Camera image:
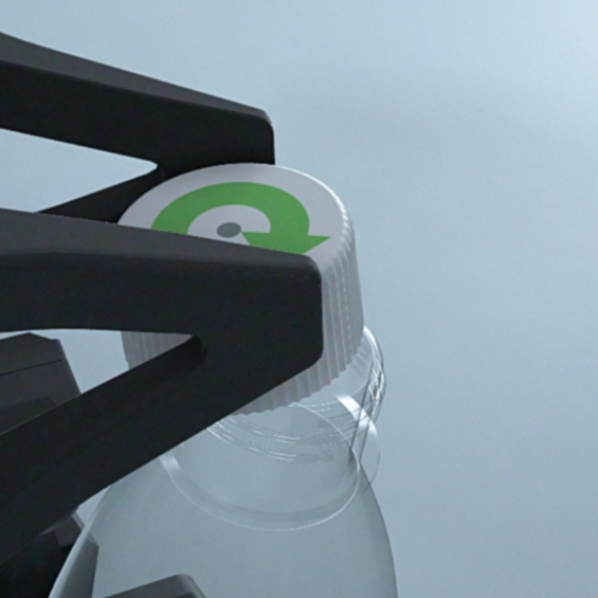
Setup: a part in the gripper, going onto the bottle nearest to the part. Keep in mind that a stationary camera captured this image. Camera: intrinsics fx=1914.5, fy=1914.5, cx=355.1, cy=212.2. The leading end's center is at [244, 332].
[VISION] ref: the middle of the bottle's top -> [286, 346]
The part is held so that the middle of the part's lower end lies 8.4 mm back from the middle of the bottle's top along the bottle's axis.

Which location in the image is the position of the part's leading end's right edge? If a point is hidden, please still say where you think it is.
[363, 333]
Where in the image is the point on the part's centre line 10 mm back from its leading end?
[235, 273]
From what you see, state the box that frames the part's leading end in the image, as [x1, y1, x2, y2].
[124, 256, 364, 415]
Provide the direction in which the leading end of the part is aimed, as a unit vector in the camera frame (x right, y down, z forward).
[0.07, 0.79, 0.61]
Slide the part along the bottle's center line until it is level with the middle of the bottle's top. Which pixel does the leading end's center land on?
[234, 381]
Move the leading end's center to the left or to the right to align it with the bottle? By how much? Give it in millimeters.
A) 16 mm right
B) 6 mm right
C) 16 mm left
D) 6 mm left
B
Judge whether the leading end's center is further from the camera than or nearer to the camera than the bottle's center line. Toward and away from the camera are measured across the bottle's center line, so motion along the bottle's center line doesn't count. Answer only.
Nearer
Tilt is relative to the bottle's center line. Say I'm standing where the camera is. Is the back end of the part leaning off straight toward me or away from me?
Toward
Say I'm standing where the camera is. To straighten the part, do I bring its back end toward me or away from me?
Away
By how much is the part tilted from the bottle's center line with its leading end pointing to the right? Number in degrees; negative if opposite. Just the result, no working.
14.6
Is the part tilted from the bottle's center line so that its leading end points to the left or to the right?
Right
